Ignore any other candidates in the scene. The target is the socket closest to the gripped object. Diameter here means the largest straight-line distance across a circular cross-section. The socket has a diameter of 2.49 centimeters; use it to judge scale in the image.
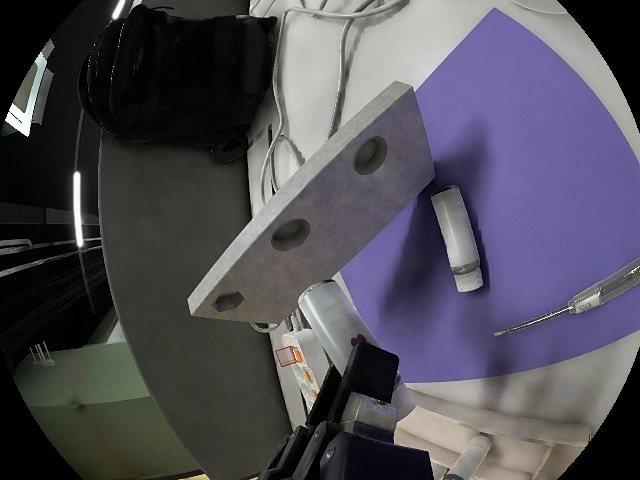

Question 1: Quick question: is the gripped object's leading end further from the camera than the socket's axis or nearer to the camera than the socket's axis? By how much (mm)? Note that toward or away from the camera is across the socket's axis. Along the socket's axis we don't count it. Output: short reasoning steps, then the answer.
Leading end at (316, 291), socket at (291, 235)
Gap along the axis ≈ 32.7 mm
Pushed straight in, it lands at (290, 250)
Its miss has a component of 11.4 px further from the camera
Scale that way ≈ 1.04 px/mm
Offset = 11.4 / 1.04 = 11.0 mm
So: further, 11.0 mm
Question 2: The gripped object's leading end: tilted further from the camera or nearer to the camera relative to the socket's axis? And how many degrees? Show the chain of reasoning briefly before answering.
If it were straight, the gripped object would be seen about 65° from end-on
It's seen about 69° from end-on
Its back end leans 69 - 65 = 4° further from the camera, so its leading end points nearer to the camera
So: nearer, 4 degrees
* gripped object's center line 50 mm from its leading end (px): (368, 371)
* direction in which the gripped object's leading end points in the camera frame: [-0.50, -0.70, 0.51]
